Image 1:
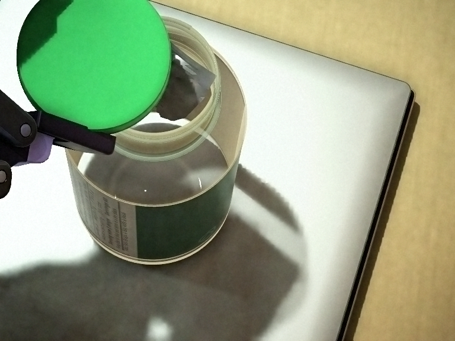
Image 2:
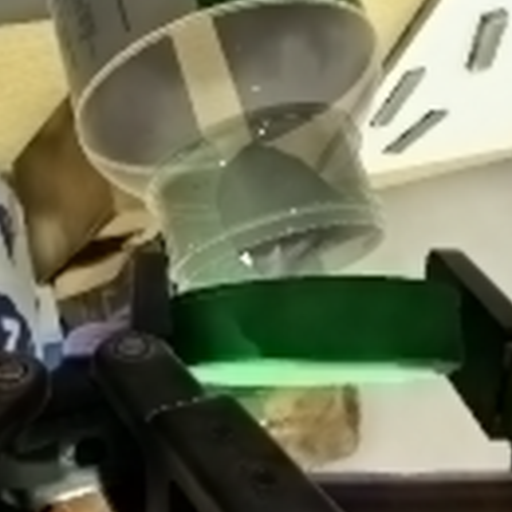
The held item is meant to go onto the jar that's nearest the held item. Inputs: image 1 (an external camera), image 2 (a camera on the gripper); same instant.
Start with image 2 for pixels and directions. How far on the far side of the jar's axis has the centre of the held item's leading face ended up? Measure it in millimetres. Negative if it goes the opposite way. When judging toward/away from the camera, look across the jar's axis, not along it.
-22.8
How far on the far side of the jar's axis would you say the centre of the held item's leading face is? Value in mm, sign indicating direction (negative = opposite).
-22.8
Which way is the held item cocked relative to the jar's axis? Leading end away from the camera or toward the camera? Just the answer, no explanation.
toward
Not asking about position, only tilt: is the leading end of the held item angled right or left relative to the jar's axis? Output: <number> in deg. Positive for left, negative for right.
-14
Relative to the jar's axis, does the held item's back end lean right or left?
left
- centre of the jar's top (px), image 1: (153, 74)
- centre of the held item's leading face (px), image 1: (94, 59)
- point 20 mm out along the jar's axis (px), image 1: (153, 54)
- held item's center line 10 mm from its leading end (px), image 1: (94, 55)
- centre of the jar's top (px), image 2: (283, 266)
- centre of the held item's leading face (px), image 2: (303, 305)
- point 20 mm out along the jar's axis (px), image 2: (310, 348)
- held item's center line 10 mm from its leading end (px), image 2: (307, 354)
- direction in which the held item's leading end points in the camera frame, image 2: [-0.01, -0.95, 0.32]
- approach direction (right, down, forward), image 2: [-0.24, -0.89, 0.40]
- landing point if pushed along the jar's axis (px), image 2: (281, 239)
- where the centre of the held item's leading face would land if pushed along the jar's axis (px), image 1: (95, 73)
